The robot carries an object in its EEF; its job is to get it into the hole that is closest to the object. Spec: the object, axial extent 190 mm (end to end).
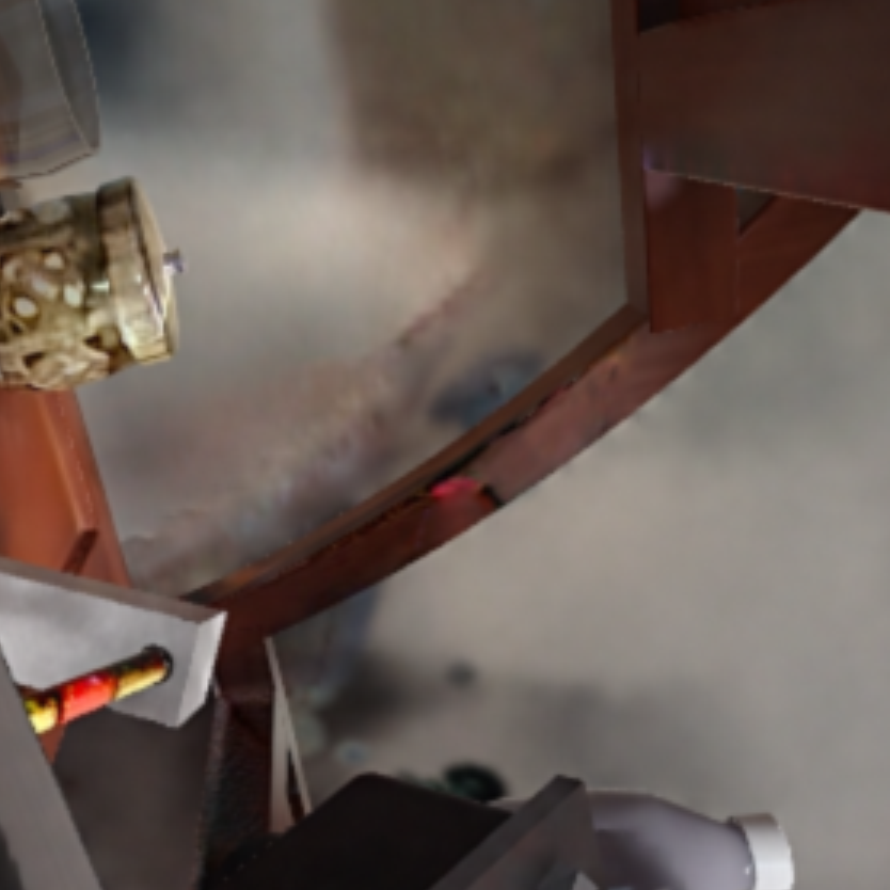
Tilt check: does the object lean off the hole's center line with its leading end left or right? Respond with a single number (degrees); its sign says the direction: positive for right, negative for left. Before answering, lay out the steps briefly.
Leading end at [155, 663]
30 mm back along its center line: [71, 698]
If it were straight, that would be at [122, 682]
The difference has a component of 53.8 px left
At about 5.12 px/mm, that's 53.8 / 5.12 = 10.5 mm
Its tail end leans asin(10.5 / 30) = 20° that way, so its leading end points right
So: +20

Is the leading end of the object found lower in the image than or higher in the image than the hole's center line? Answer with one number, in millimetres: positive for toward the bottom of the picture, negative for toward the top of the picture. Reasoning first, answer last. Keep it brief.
Leading end at [155, 663], hole at [153, 664]
Gap along the axis ≈ 15.7 mm
Pushed straight in, it lands at [169, 656]
Its miss has a component of 9.2 px toward the top of the picture
Scale that way ≈ 4.31 px/mm
Offset = 9.2 / 4.31 = 2.1 mm
So: -2.1

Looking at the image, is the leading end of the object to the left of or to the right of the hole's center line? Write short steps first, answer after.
Leading end at [155, 663], hole at [153, 664]
Gap along the axis ≈ 15.7 mm
Pushed straight in, it lands at [169, 656]
Its miss has a component of 16.1 px right
Scale that way ≈ 4.28 px/mm
Offset = 16.1 / 4.28 = 3.8 mm
So: right

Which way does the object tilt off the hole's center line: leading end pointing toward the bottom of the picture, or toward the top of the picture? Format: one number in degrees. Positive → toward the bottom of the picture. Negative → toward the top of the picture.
-7
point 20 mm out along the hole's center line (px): [133, 675]
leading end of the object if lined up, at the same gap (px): [138, 673]
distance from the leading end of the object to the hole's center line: 4.3 mm
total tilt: 22°
